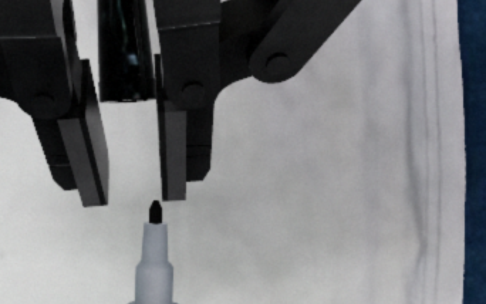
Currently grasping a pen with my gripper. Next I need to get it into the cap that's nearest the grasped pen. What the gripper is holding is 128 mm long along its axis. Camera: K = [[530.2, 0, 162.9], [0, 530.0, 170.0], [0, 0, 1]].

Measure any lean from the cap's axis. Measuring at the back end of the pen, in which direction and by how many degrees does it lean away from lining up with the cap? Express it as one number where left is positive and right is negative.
+5°
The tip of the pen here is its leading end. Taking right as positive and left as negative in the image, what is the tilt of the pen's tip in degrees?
5°
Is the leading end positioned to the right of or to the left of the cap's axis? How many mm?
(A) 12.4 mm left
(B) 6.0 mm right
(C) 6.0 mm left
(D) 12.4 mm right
B
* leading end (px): [156, 200]
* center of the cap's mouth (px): [128, 101]
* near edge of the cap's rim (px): [127, 100]
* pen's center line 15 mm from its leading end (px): [154, 251]
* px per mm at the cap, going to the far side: 0.2
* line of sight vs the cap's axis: 87°
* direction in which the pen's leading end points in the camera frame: [0.02, -1.00, -0.06]
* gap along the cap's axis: 29.0 mm
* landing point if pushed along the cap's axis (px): [149, 99]
